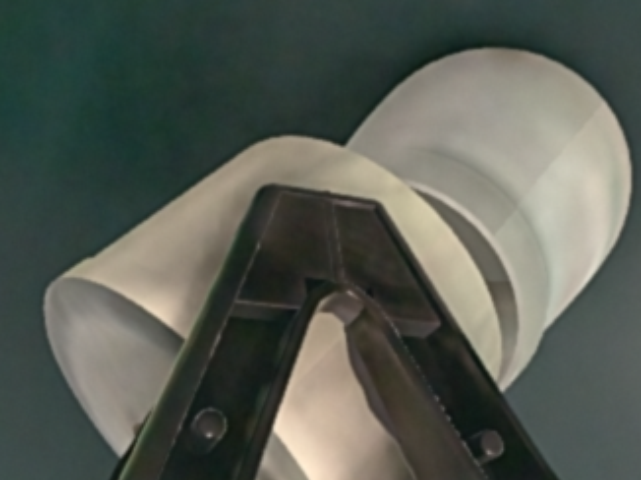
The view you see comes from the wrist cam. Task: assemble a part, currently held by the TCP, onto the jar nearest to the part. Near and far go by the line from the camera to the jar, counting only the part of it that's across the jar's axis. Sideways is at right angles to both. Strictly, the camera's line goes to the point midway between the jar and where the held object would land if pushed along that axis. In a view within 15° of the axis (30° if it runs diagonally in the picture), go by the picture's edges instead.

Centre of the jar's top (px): (379, 311)
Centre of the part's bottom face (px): (345, 290)
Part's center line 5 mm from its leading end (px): (324, 310)
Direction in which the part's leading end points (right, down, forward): [0.64, -0.57, 0.51]
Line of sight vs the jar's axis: 32 degrees
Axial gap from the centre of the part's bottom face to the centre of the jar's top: 11.3 mm
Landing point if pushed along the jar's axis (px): (372, 263)
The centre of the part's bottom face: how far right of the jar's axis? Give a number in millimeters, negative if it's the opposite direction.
-6.2
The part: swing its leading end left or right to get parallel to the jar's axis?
Left
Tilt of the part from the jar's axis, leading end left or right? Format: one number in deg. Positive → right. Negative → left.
2
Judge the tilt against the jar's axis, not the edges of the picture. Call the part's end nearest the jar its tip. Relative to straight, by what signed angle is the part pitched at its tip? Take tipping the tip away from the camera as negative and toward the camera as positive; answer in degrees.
+23°
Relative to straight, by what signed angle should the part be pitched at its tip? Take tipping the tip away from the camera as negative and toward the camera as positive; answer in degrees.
-23°
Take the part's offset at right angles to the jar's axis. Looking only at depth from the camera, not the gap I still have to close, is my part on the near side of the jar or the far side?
It's on the near side.
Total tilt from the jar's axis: 23 degrees
